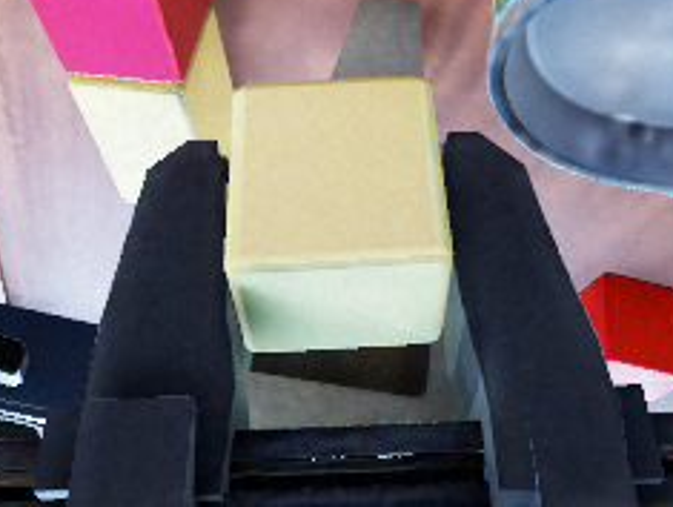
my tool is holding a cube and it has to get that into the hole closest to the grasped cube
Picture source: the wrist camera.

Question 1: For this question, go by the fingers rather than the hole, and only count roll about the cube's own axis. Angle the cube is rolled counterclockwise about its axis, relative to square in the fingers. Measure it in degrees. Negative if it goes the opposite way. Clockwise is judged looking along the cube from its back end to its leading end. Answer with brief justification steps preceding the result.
Across its leading end, its midline runs from [249, 262] to [430, 253]
Square in the fingers, that would run from [249, 261] to [430, 254]
So it's rolled about 1° counterclockwise
Answer: 1
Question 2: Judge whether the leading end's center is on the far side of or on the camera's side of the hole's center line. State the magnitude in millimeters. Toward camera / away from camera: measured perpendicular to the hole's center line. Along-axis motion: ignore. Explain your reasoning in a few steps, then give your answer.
Leading end at [339, 257], hole at [342, 287]
Gap along the axis ≈ 23.3 mm
Pushed straight in, it lands at [345, 312]
Its miss has a component of 25.0 px towards the camera
Scale that way ≈ 5.46 px/mm
Offset = 25.0 / 5.46 = 4.6 mm
Answer: Camera's side, 4.6 mm
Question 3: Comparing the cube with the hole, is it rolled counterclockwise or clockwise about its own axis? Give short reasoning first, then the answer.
Across its leading end, its midline runs from [249, 262] to [430, 253]
Matched to the hole, that would run from [251, 245] to [430, 270]
So it's rolled about 12° counterclockwise
Answer: Counterclockwise
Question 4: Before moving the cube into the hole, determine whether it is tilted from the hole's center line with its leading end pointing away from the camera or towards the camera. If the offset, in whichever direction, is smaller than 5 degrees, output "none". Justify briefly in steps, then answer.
If it were straight, the cube would be seen about 24° from end-on
It's seen about 25° from end-on
Its back end leans 25 - 24 = 1° away from the camera, so its leading end points towards the camera
Answer: none
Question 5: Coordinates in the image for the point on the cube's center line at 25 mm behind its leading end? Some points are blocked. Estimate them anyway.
[334, 178]
